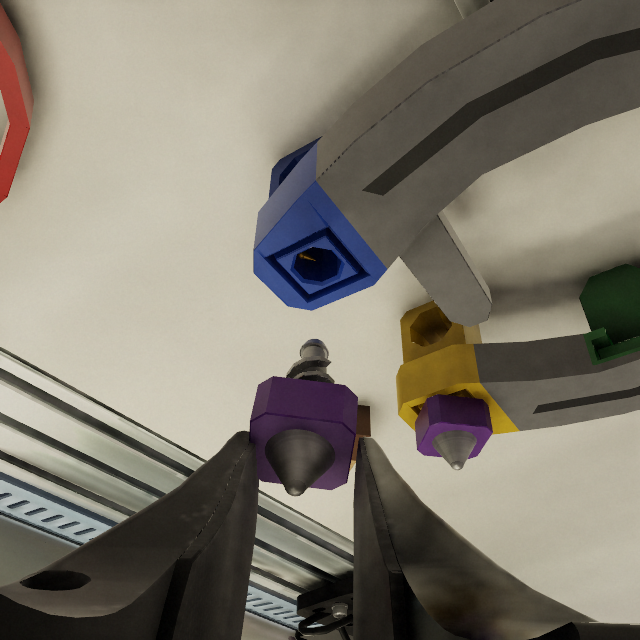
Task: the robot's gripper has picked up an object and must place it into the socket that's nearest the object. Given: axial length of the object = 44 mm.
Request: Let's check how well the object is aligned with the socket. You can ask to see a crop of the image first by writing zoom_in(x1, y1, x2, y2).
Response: zoom_in(130, 210, 460, 540)
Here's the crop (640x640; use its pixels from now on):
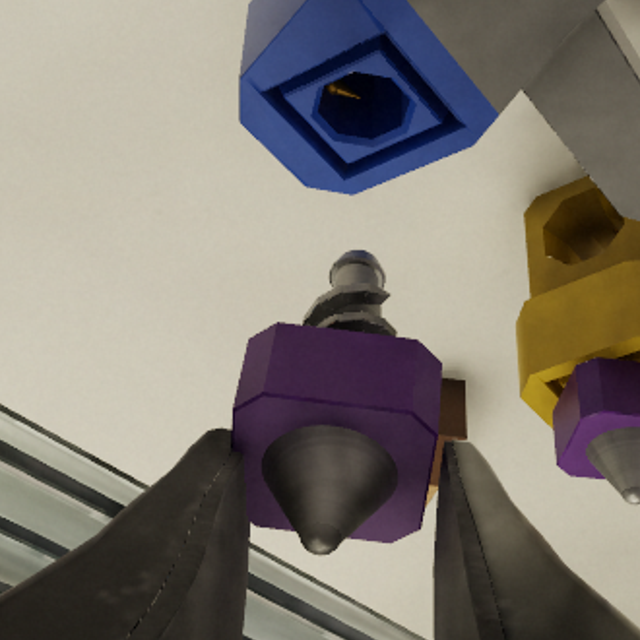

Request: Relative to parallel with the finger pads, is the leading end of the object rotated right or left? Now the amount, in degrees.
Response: right, 3.9°

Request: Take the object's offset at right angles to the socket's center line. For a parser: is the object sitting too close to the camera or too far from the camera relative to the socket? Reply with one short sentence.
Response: It is too far from the camera.

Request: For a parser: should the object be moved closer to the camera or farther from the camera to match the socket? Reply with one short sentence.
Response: It should be moved closer to the camera.

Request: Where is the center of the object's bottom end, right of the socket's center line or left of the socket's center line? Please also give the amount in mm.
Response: right, 0.1 mm

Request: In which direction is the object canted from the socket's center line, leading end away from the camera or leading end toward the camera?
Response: away

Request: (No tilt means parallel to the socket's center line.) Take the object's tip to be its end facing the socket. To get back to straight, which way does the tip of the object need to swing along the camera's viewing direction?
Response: Toward the camera

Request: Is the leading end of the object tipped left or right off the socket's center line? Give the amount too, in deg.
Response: right, 4.0°

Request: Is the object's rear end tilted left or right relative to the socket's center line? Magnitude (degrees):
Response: left, 4.0°

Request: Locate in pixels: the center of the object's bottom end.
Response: (359, 264)

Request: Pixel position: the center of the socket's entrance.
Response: (363, 110)

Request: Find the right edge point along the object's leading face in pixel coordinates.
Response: (384, 266)

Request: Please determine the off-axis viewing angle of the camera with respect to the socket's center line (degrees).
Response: 44.1°

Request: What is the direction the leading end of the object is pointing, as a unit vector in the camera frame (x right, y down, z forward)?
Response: [0.08, -0.61, 0.79]

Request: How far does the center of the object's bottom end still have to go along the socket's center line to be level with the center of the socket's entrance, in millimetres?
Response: 24.5 mm

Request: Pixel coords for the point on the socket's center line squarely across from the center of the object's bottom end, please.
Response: (358, 248)

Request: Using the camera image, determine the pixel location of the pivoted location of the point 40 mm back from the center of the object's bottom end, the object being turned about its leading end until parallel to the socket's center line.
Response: (349, 559)

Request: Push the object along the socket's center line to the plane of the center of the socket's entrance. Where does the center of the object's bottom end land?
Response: (363, 126)
